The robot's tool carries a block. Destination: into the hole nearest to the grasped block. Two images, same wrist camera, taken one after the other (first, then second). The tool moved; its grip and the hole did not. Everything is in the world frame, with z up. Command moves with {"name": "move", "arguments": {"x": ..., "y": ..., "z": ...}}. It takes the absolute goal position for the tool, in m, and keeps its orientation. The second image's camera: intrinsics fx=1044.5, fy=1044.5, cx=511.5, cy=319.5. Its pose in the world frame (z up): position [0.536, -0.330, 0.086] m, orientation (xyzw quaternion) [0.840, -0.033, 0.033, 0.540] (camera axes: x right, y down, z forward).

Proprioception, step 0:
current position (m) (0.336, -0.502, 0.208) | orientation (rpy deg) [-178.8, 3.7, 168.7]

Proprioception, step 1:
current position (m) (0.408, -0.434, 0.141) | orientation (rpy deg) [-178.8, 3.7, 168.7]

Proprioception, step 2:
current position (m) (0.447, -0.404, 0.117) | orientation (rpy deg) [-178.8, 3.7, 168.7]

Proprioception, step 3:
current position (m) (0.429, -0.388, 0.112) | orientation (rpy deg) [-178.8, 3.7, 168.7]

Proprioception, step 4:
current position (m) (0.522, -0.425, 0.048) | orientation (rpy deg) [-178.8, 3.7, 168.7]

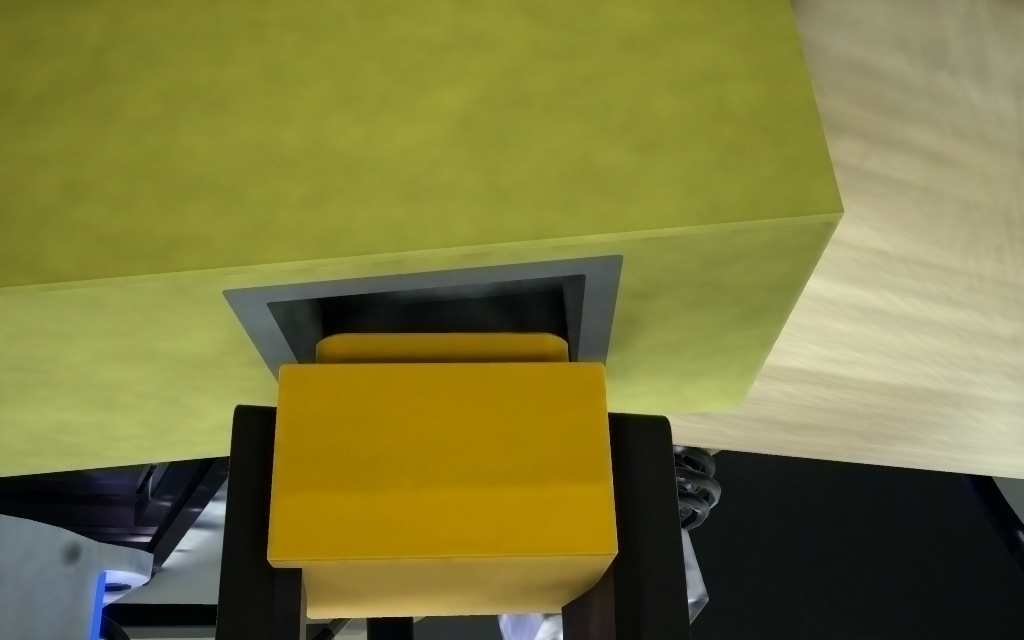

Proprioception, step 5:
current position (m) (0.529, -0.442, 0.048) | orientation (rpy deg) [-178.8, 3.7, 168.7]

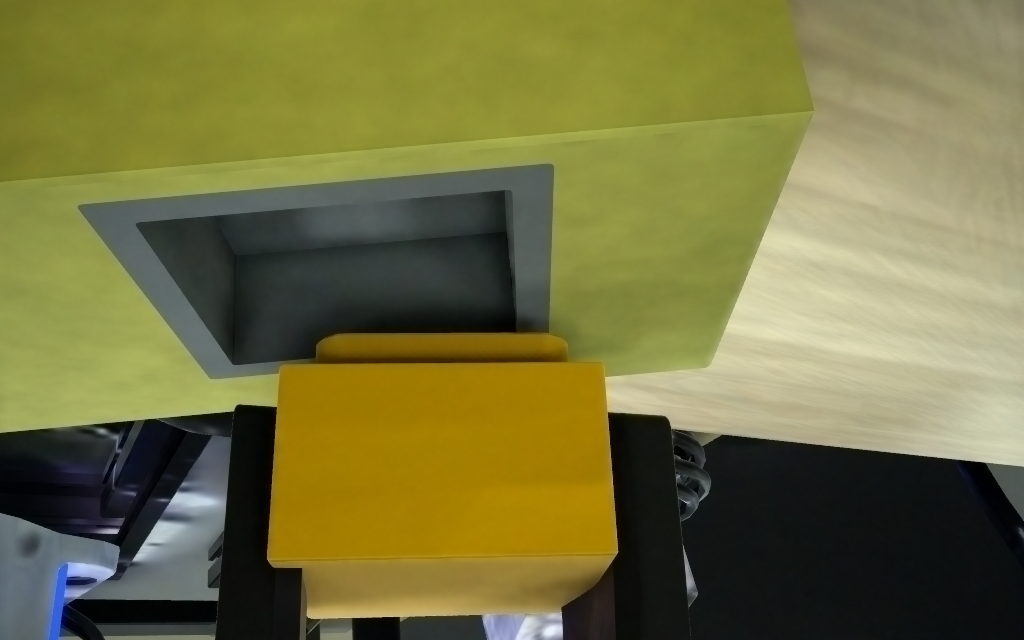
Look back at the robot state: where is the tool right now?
(0.529, -0.442, 0.048)
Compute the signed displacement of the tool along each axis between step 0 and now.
(0.193, 0.060, -0.160)
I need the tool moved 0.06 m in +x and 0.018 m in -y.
{"name": "move", "arguments": {"x": 0.589, "y": -0.460, "z": 0.048}}
